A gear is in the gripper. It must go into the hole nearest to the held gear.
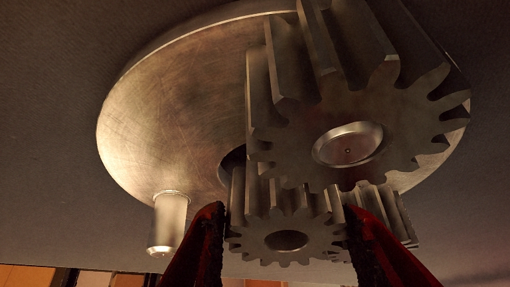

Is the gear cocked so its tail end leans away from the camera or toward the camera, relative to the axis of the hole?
toward
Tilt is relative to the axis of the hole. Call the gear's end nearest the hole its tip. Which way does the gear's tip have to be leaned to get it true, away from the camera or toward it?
Toward
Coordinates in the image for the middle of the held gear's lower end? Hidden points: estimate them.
x=280, y=183
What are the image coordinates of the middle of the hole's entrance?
x=278, y=173
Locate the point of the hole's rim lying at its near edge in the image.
x=274, y=136
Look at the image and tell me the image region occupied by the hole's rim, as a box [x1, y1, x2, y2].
[218, 136, 340, 199]
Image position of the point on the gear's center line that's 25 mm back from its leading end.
x=286, y=241
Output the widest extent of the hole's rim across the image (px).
122 px
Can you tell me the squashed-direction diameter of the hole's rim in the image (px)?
62 px
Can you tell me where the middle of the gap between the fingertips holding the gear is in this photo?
x=282, y=217
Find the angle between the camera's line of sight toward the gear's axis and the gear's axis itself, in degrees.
51°
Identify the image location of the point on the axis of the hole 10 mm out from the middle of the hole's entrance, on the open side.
x=281, y=195
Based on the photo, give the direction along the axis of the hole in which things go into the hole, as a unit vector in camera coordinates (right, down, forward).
[-0.04, -0.80, 0.60]
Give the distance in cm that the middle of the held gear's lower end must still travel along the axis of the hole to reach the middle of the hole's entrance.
0.46 cm
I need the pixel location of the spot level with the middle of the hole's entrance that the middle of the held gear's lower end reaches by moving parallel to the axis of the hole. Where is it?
x=279, y=173
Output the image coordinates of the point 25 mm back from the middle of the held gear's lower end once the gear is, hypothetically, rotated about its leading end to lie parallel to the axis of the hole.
x=288, y=246
